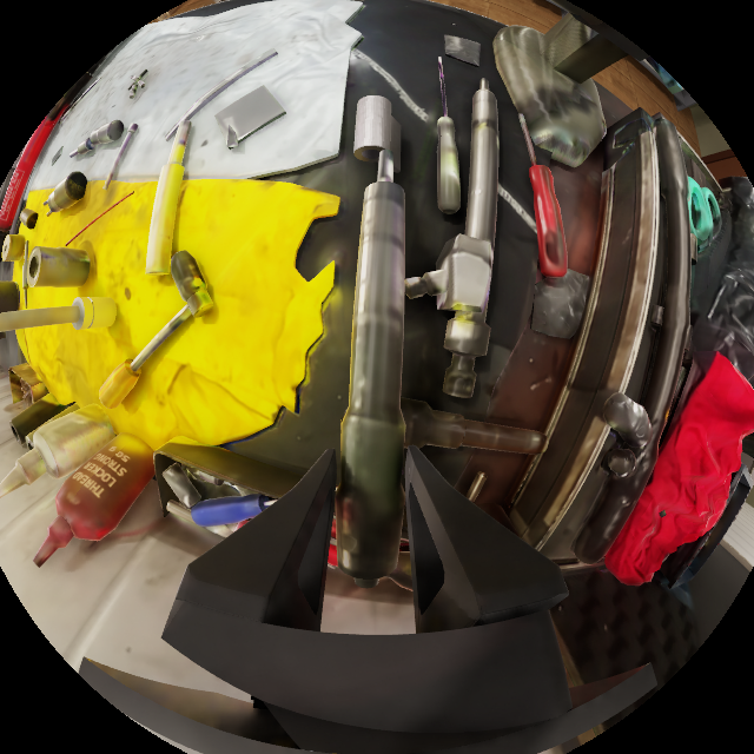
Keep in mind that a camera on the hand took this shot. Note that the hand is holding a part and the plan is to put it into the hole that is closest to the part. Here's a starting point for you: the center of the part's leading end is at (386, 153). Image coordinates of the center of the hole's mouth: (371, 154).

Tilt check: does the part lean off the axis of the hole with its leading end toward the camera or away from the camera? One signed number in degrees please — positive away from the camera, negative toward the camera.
15
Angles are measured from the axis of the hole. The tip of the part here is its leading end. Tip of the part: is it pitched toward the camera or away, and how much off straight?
Away, 15°
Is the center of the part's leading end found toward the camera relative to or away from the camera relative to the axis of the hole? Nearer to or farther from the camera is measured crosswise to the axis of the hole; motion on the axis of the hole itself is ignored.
toward
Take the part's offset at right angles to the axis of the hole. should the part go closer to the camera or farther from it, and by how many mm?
farther from the camera, 4.3 mm
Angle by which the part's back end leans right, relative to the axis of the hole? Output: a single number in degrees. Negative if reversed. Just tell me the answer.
-1
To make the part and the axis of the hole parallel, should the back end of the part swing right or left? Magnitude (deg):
right, 1°
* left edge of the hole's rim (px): (361, 154)
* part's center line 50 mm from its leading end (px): (383, 230)
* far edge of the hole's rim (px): (371, 158)
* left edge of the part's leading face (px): (379, 152)
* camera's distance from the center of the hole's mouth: 17.0 cm
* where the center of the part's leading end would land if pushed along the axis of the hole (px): (386, 150)
